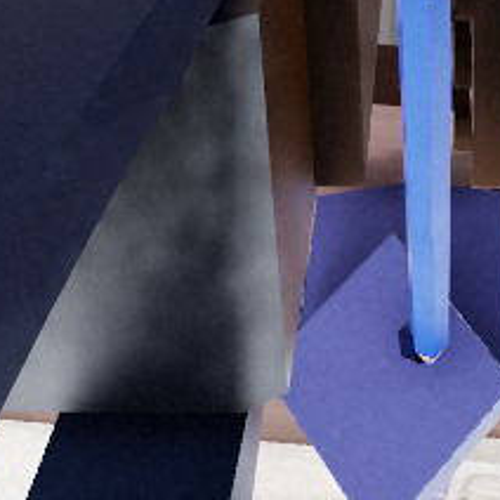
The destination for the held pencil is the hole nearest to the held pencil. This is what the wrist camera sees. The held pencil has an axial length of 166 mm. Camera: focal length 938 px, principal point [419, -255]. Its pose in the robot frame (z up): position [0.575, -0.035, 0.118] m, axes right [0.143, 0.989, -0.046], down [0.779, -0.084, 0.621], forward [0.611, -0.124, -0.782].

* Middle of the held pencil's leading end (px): [430, 362]
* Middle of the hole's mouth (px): [416, 339]
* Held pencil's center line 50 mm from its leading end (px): [428, 243]
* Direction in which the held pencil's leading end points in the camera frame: [0.01, 0.80, 0.60]
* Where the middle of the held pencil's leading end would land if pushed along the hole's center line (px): [431, 363]
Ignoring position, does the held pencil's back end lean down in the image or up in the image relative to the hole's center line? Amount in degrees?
Up, 15°
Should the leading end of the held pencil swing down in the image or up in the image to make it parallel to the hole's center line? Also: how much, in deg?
Up, 15°
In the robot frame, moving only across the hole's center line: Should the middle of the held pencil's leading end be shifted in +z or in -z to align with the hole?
-z
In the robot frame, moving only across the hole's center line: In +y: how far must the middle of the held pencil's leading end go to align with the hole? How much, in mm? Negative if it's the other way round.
-2.9
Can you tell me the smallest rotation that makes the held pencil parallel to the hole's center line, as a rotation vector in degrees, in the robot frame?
[2, 15, 7]
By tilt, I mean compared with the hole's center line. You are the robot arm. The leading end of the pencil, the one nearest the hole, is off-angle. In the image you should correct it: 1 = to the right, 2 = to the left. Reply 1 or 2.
1
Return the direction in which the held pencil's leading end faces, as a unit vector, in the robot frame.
[0.99, -0.13, 0.03]
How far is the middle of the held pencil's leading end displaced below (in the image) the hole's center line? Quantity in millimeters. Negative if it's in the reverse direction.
4.1
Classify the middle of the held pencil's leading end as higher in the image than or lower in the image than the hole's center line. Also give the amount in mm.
Lower, 4.1 mm
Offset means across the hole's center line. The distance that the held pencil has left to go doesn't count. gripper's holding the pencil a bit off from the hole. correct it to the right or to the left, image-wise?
to the left
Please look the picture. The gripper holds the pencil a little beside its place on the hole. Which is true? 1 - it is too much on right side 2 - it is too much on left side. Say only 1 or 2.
1
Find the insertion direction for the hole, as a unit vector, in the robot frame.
[0.97, 0.00, -0.24]
